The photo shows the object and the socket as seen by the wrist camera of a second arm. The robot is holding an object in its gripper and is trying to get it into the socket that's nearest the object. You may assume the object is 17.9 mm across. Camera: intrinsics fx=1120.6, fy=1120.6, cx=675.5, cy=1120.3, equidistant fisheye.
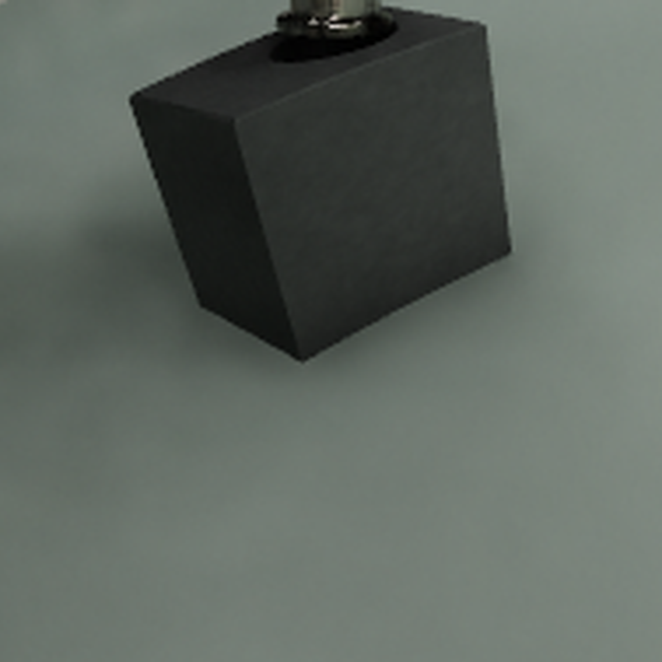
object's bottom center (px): (332, 28)

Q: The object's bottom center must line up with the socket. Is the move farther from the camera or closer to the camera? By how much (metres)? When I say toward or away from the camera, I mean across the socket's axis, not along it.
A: Can't tell exactly from this view: probably between 0.0040 m closer and 0.0060 m farther. I'd look again from closer, or from another side.
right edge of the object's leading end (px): (389, 28)
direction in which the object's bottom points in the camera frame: [-0.23, 0.40, 0.89]
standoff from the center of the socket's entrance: 0.0028 m

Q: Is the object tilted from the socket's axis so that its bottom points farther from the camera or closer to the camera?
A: closer

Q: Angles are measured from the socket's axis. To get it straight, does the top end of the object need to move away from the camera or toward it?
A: Toward

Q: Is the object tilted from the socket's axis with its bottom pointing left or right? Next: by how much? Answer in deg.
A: 15° left

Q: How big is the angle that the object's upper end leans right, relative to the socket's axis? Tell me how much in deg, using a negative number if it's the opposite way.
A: +15
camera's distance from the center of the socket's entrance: 20.8 cm
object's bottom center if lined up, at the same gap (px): (330, 25)
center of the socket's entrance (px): (332, 39)
